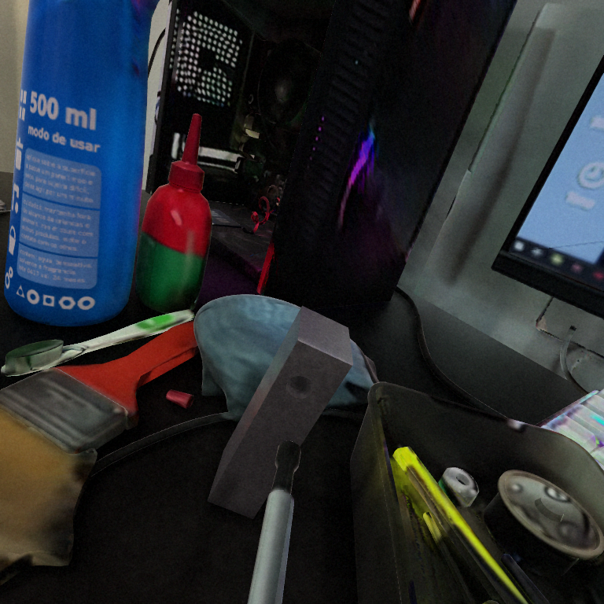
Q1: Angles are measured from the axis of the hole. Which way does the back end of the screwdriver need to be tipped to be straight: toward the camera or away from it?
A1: The back end needs to be tipped toward the camera.

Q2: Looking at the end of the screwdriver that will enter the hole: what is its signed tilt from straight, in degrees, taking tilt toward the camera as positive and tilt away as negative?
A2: 5°

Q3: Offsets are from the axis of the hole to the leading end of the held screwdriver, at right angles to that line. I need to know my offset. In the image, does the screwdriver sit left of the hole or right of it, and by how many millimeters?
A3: Left of it, 1 mm

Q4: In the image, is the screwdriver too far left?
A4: Yes

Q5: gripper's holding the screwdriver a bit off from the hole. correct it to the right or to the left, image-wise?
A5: to the right

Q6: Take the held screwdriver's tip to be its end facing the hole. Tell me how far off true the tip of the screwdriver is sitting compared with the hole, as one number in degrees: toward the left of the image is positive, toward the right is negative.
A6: -2°
